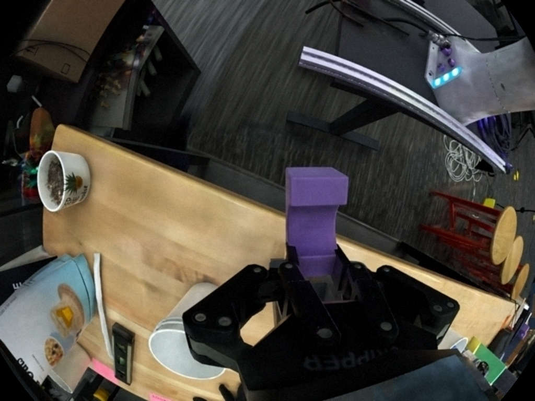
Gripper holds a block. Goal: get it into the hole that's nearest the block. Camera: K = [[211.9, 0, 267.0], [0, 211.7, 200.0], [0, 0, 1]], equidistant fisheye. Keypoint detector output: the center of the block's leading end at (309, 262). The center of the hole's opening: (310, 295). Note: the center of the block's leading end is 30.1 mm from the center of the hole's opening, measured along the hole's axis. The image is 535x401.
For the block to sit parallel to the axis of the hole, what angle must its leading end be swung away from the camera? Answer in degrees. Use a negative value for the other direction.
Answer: -10

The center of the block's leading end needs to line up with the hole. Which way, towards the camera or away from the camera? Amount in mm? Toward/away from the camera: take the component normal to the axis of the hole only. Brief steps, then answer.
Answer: Leading end at (309, 262), hole at (310, 295)
Gap along the axis ≈ 30.1 mm
Pushed straight in, it lands at (307, 292)
Its miss has a component of 2.7 px away from the camera
Scale that way ≈ 0.62 px/mm
Offset = 2.7 / 0.62 = 4.4 mm
Final answer: 4.4 mm towards

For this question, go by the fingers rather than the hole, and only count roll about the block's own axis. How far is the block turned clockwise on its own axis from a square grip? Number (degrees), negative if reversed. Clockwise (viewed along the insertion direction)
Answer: -2

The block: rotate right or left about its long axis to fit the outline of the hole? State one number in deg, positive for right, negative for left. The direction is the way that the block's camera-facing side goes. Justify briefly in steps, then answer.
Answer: Across its leading end, its midline runs from (286, 263) to (331, 261)
Matched to the hole, that would run from (287, 264) to (331, 260)
So it's rolled about 2° left
Final answer: 2

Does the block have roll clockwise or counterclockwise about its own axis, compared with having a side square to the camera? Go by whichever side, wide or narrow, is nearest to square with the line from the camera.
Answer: counterclockwise

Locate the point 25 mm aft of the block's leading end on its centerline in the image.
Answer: (311, 236)

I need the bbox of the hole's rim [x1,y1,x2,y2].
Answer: [285, 282, 339, 311]

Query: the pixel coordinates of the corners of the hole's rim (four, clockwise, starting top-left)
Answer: (285, 285), (326, 282), (339, 306), (291, 311)

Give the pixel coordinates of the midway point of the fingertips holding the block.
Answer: (310, 253)

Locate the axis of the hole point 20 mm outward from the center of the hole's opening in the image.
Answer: (312, 275)

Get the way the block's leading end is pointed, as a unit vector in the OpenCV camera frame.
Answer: [0.03, 0.95, 0.31]

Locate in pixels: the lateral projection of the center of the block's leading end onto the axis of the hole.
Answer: (313, 264)
